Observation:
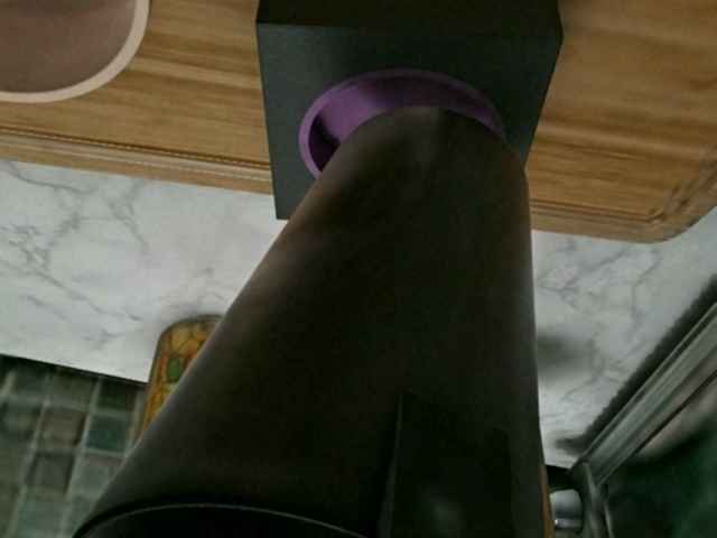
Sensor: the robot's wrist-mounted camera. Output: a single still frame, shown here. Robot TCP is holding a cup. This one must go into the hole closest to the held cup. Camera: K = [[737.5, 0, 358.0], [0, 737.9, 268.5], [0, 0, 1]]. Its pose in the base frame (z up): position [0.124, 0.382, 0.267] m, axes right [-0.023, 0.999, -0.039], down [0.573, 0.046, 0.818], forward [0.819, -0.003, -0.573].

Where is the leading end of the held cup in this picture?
(427,193)

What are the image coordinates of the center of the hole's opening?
(401,146)

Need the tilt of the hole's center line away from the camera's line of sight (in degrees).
46 degrees

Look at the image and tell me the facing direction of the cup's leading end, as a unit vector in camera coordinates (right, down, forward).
[0.22, -0.58, 0.79]

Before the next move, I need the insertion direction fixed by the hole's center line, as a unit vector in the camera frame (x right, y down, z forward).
[0.04, -0.82, 0.57]

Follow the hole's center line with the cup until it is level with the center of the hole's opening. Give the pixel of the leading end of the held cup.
(426,125)

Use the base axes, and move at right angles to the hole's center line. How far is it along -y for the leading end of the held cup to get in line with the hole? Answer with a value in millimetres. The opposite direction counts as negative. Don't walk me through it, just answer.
8.7

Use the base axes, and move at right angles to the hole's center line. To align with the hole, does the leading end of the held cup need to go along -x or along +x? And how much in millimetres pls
+x, 12.4 mm

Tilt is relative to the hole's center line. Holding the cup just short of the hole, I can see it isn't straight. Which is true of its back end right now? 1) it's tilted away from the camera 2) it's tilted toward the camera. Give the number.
2

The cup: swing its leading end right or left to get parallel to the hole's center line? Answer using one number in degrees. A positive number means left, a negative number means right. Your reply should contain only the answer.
9

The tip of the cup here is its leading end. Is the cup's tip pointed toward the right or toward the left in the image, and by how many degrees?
Toward the right, 9°

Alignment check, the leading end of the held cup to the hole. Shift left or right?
Left

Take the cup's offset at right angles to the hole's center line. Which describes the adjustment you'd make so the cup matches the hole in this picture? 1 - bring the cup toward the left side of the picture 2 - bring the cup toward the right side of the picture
1

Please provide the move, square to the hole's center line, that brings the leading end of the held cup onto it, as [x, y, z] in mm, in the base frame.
[12.4, -8.7, 0.0]

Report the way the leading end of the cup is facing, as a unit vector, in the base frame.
[0.31, 0.19, -0.93]

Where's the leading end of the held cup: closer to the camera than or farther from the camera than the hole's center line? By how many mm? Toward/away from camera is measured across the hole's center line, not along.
Closer, 11.6 mm

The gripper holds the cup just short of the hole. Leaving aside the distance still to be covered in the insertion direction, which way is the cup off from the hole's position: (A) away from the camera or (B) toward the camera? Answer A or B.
B

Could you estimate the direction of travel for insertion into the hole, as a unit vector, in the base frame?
[0.00, 0.00, -1.00]

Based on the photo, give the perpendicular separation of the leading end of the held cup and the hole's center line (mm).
15.1 mm
